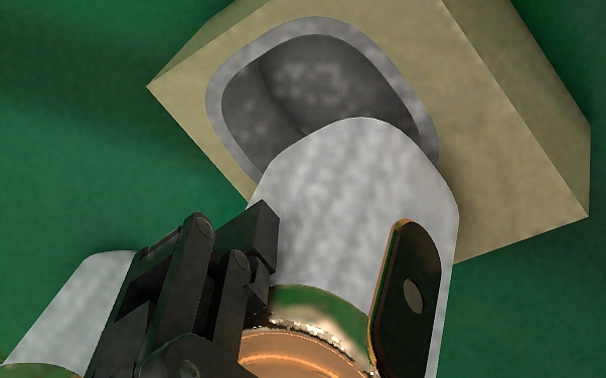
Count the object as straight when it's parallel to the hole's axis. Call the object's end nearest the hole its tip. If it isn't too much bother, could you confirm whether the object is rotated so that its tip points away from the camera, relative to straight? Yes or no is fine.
Yes
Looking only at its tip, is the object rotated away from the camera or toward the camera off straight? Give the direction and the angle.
Away from the camera, 1.9°
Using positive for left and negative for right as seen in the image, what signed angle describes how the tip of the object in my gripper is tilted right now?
2.3°
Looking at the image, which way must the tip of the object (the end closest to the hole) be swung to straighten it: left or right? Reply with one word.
right
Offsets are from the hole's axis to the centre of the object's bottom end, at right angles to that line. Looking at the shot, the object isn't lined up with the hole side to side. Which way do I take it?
Left
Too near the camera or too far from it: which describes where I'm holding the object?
Too far from it.
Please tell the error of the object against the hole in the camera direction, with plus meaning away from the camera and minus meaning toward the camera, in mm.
+14 mm
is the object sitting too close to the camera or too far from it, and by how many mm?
too far from the camera, 14 mm
